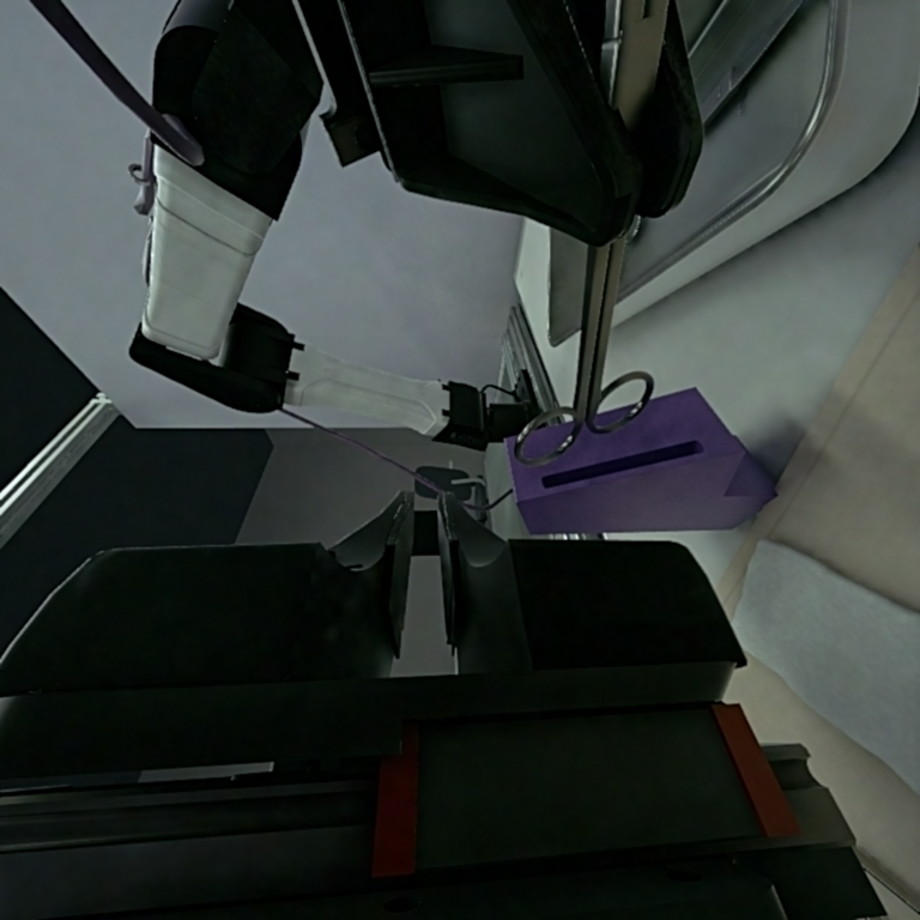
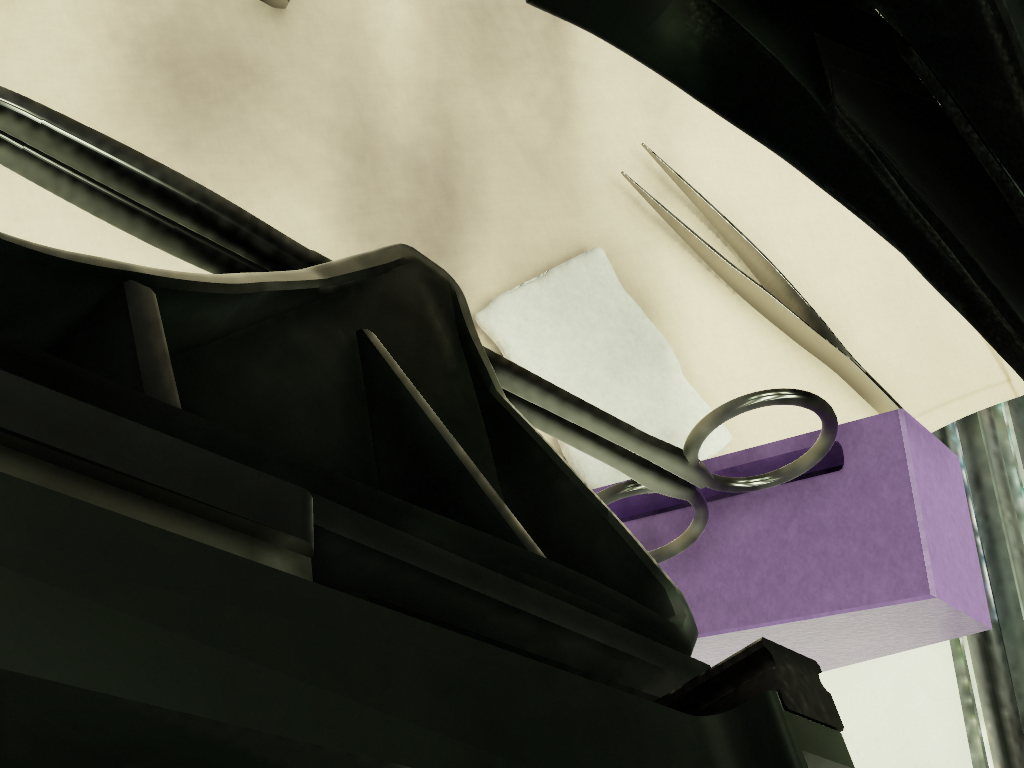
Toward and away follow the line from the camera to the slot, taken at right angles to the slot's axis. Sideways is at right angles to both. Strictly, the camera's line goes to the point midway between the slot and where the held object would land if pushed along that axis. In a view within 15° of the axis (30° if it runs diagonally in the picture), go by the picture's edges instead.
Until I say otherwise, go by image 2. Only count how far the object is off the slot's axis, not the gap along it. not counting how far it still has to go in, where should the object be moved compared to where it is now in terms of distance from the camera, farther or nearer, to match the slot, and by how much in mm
farther, 15 mm
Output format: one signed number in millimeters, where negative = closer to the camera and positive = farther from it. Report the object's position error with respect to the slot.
-15
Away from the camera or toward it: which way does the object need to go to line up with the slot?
away
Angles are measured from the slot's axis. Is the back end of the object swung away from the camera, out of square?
Yes
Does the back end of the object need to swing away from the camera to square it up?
No
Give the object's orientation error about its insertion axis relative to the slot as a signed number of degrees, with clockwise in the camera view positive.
-18°
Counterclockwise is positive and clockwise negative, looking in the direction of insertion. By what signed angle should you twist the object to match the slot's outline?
-18°
